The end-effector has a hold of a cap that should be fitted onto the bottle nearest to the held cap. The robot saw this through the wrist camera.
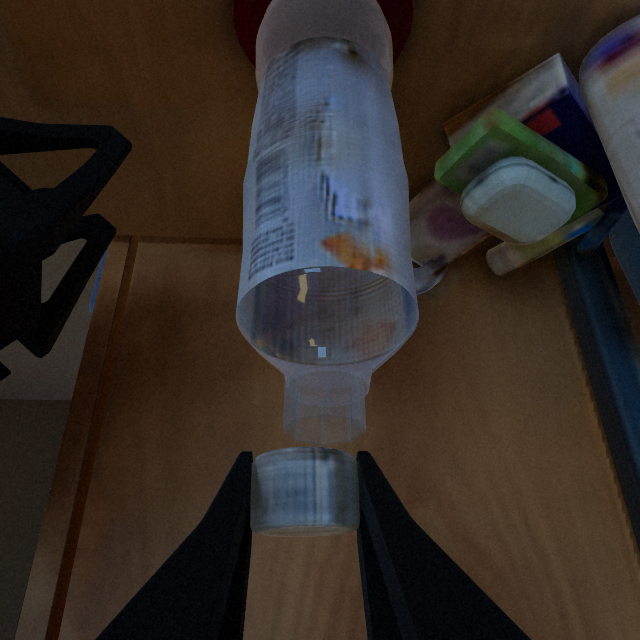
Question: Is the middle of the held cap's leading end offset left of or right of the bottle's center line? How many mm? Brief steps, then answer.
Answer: Leading end at [304, 457], bottle at [324, 430]
Gap along the axis ≈ 9.6 mm
Pushed straight on, it lands at [304, 424]
Its miss has a component of 20.0 px left
Scale that way ≈ 3.49 px/mm
Offset = 20.0 / 3.49 = 5.7 mm
So: 5.7 mm left

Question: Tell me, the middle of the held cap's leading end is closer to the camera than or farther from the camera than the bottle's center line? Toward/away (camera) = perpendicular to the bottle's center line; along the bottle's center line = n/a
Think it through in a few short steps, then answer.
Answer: Leading end at [304, 457], bottle at [324, 430]
Gap along the axis ≈ 9.6 mm
Pushed straight on, it lands at [304, 424]
Its miss has a component of 6.1 px closer to the camera
Scale that way ≈ 1.36 px/mm
Offset = 6.1 / 1.36 = 4.5 mm
So: closer

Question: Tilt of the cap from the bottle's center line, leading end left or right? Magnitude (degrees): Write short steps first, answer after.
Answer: Leading end at [304, 457]
10 mm back along its center line: [304, 495]
If it were straight, that would be at [303, 494]
The difference has a component of 0.9 px right
At about 3.76 px/mm, that's 0.9 / 3.76 = 0.2 mm
Its rear end leans asin(0.2 / 10) = 1° that way, so its leading end points left
So: 1 degree left

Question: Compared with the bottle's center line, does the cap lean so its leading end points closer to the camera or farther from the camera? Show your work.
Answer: Leading end at [304, 457]
10 mm back along its center line: [304, 495]
If it were straight, that would be at [303, 494]
The difference has a component of 1.4 px farther from the camera
At about 1.1 px/mm, that's 1.4 / 1.1 = 1.3 mm
Its rear end leans asin(1.3 / 10) = 7° that way, so its leading end points closer to the camera
So: closer
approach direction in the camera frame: [0.00, -0.84, 0.54]
